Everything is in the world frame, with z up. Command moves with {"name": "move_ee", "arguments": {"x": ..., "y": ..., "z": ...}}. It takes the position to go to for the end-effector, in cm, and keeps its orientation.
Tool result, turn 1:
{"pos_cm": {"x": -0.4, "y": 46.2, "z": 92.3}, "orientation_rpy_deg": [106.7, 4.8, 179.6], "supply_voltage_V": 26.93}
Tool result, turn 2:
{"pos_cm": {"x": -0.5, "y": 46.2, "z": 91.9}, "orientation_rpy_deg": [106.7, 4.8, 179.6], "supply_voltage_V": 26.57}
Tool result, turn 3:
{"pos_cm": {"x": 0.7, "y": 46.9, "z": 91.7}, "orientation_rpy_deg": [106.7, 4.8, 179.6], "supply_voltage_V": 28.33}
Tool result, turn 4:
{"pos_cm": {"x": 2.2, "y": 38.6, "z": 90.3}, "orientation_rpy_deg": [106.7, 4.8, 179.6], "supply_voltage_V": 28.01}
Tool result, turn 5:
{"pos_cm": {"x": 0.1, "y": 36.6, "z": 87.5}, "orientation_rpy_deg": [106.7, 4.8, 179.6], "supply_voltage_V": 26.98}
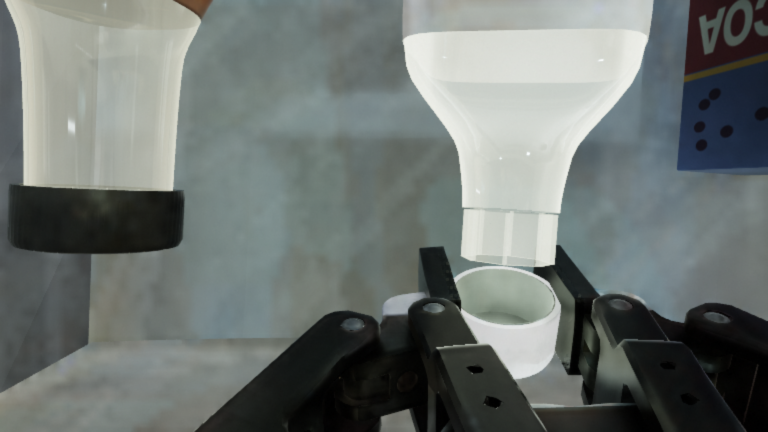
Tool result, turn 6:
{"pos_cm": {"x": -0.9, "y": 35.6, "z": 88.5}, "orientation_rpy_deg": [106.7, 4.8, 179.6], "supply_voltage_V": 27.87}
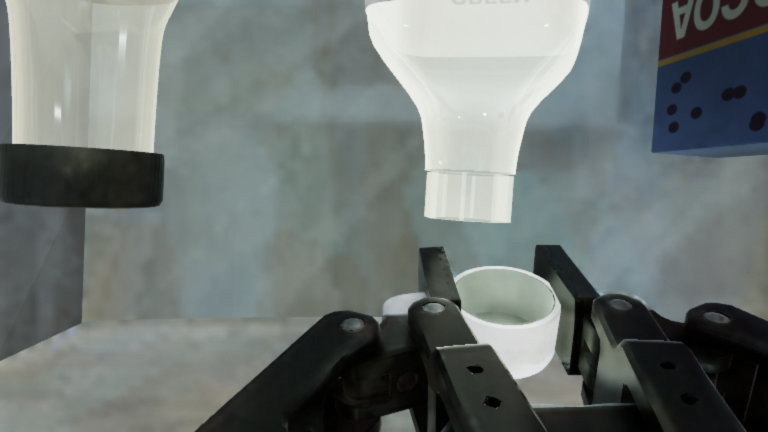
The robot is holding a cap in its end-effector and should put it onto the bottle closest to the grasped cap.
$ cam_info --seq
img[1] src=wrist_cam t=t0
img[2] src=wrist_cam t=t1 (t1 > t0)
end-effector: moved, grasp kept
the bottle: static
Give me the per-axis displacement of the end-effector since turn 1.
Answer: {"x": -0.5, "y": -10.6, "z": -3.8}
